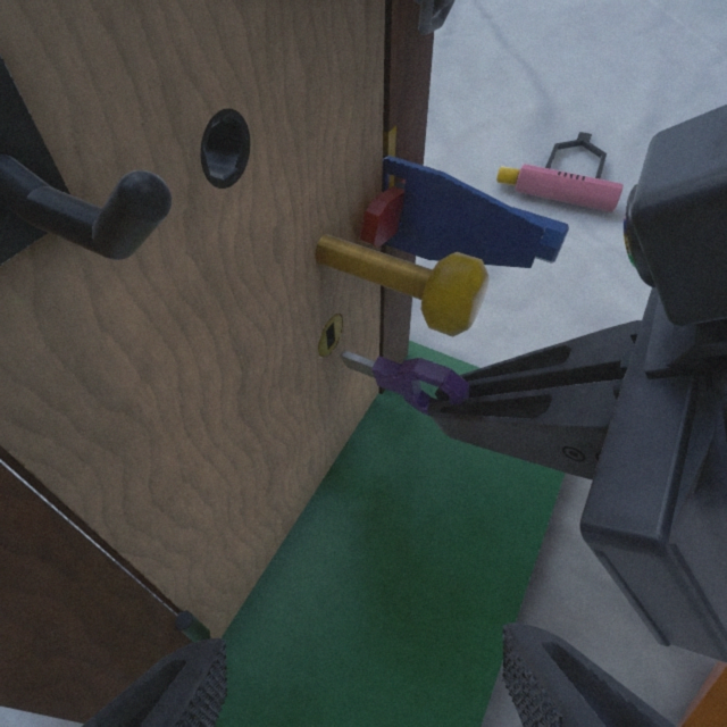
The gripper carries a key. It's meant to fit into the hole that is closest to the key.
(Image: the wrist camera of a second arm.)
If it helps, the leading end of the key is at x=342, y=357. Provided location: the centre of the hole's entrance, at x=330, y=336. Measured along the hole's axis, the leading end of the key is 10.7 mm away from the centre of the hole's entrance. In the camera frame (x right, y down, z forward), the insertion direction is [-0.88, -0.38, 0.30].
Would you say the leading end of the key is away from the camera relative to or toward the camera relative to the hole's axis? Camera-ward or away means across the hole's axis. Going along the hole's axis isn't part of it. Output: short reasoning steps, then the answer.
Leading end at x=342, y=357, hole at x=330, y=336
Gap along the axis ≈ 10.7 mm
Pushed straight in, it lands at x=318, y=347
Its miss has a component of 6.8 px toward the camera
Scale that way ≈ 0.96 px/mm
Offset = 6.8 / 0.96 = 7.1 mm
So: toward

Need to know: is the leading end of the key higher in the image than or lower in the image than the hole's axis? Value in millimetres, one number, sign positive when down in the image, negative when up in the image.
5.9

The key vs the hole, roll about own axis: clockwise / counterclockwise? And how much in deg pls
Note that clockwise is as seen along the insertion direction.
15° counterclockwise

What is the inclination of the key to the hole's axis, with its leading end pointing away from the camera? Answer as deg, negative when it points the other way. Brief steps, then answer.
If it were straight, the key would be seen about 70° from end-on
It's seen about 67° from end-on
Its back end leans 70 - 67 = 3° toward the camera, so its leading end points away from the camera
So: 3
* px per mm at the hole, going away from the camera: 0.9
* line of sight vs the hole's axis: 68°
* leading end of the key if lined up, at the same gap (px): x=354, y=346
